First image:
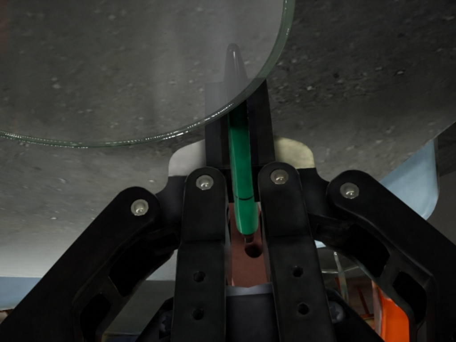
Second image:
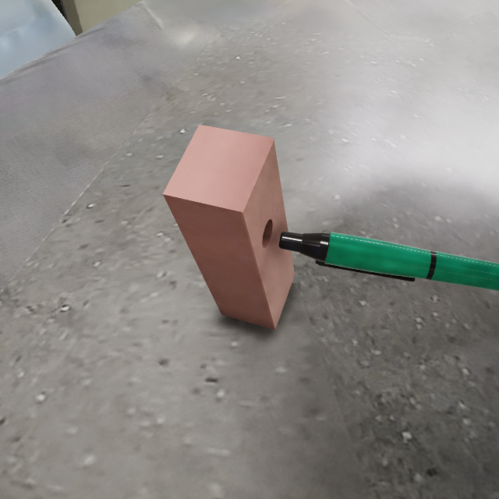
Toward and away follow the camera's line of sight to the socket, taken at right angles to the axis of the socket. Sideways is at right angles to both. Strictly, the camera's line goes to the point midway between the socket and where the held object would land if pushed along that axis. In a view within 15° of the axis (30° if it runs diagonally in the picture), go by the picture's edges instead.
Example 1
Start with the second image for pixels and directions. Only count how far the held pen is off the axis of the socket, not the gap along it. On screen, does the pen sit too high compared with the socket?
No
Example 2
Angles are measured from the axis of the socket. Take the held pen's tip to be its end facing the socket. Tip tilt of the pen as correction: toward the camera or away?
As correction, the tip should be tilted 12° away from the camera.
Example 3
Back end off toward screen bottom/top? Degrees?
Toward screen top, 4°
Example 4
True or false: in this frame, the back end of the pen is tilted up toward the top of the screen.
True
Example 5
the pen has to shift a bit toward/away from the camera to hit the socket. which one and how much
toward, 5.8 mm
